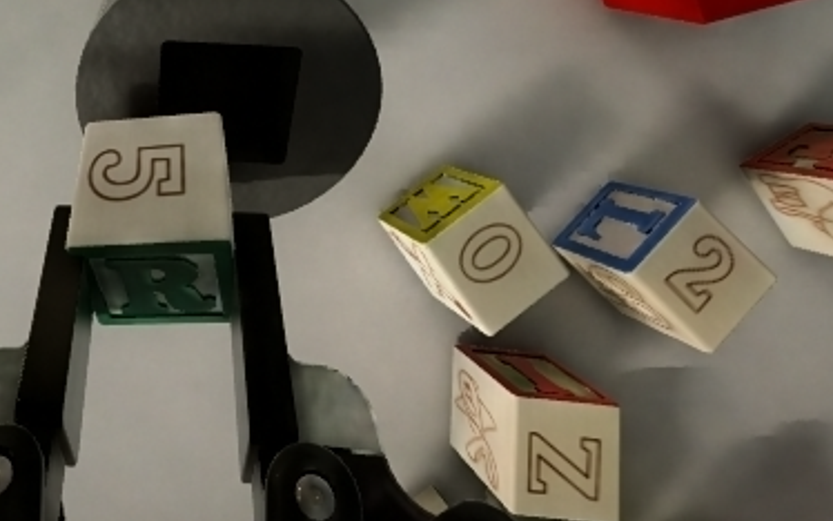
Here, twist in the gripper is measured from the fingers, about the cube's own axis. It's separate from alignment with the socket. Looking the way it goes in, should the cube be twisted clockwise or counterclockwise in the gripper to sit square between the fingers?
It should be twisted clockwise in the gripper.
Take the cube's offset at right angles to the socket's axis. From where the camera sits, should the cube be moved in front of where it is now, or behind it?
in front
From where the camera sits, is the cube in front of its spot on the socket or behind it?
behind
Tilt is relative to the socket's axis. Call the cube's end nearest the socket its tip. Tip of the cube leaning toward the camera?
Yes
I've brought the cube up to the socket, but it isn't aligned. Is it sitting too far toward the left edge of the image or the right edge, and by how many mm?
The left edge, 15.5 mm
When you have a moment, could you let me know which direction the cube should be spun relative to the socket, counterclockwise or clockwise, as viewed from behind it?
Clockwise
